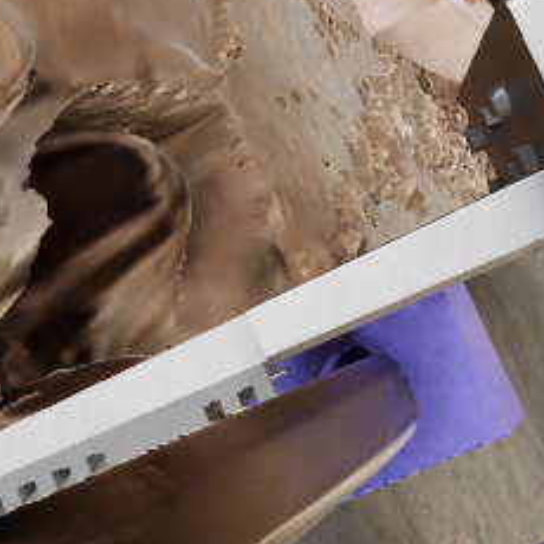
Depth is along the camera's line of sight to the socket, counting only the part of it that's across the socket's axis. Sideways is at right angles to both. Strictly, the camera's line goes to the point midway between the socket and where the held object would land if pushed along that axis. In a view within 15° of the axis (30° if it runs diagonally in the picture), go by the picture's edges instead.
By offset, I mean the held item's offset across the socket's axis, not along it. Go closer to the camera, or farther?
Farther.

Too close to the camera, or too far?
Too close.

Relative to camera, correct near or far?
Far

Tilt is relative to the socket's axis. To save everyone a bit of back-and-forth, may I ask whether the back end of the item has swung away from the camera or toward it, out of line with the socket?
Toward

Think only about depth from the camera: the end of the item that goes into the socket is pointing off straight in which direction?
Away from the camera

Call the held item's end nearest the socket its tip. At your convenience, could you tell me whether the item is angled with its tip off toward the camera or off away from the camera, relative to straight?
Away

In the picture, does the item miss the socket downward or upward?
It misses downward in the picture.

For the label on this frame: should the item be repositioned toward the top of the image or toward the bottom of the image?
Top
